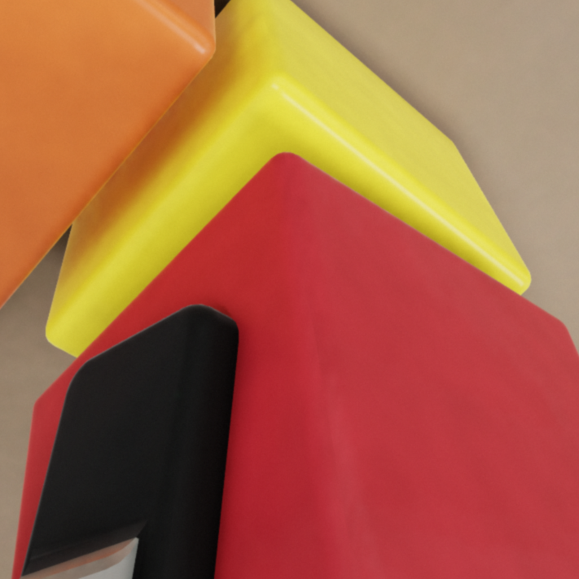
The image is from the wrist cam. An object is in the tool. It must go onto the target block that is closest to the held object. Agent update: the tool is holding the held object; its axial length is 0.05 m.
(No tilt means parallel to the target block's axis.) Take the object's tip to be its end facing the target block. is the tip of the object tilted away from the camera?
no

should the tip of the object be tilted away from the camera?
yes

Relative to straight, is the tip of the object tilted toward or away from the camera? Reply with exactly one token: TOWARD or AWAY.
TOWARD

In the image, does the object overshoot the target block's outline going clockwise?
No.

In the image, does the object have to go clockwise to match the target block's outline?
Yes.

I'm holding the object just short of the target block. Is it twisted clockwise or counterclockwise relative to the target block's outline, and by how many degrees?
Counterclockwise, 2 degrees.

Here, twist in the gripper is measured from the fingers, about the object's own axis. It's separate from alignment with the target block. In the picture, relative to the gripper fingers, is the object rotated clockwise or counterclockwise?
It's rotated counterclockwise.

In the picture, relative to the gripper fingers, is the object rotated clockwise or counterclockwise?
It's rotated counterclockwise.
